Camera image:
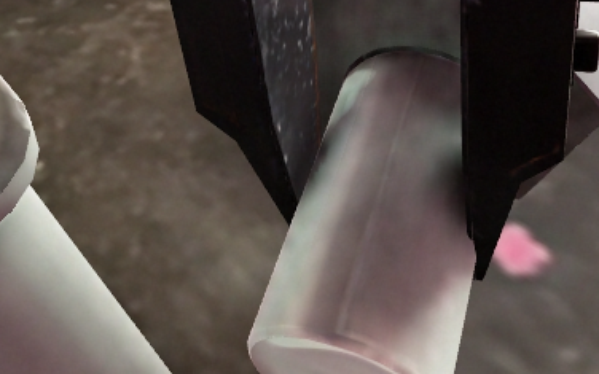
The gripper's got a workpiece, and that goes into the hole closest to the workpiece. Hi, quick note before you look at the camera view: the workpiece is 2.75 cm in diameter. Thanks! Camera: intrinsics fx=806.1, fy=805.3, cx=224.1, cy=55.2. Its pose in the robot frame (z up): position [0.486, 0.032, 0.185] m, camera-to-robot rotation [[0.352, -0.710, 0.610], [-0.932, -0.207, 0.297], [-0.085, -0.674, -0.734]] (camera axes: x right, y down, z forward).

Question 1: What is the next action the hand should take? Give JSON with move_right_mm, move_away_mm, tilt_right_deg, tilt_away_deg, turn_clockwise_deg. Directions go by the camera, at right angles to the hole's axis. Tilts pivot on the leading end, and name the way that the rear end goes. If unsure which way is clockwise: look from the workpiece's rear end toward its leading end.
{"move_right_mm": -0.1, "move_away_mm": 1.5, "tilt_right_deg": 0, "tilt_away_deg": 0, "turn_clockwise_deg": 0}
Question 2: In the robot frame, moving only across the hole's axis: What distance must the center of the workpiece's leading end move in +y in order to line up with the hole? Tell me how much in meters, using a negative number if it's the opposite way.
0.0002
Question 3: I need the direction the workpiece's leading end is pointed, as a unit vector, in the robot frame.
[1.00, -0.01, 0.00]
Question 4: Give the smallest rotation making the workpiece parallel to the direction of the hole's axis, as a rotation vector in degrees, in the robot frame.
[0, 0, 0]
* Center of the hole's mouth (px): [420, 102]
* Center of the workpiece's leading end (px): [420, 103]
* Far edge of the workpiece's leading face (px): [408, 148]
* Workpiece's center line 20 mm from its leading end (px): [394, 196]
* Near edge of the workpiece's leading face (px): [435, 51]
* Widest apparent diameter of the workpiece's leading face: 164 px
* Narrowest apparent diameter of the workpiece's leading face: 101 px
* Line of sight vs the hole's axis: 51°
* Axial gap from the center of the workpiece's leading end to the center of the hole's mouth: 0.0014 m
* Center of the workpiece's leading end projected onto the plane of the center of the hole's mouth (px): [422, 97]
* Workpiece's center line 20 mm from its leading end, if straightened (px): [395, 197]
